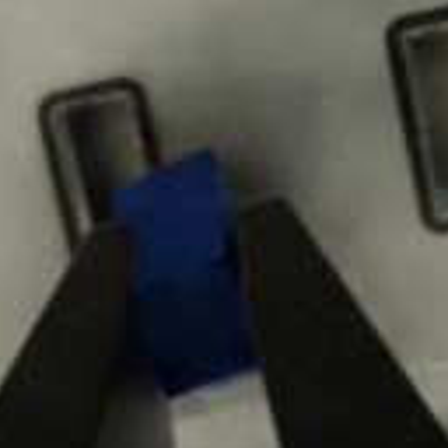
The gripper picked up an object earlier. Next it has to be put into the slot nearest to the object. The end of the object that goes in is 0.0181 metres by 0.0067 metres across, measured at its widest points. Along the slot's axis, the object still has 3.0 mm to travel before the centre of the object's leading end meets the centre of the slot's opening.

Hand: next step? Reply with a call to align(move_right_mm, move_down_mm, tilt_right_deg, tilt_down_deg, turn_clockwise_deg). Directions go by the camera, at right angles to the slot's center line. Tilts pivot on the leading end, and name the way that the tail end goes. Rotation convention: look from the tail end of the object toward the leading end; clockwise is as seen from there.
align(-10.3, -4.0, 7, -4, 11)
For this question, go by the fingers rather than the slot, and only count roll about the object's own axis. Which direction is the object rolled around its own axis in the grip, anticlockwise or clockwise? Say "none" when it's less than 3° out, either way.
anticlockwise
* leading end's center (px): [214, 240]
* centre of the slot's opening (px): [112, 195]
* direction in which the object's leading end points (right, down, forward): [0.11, -0.22, 0.97]
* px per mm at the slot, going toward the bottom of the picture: 9.7
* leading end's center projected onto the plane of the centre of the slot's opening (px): [213, 234]
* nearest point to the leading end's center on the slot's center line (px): [111, 200]
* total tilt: 8°
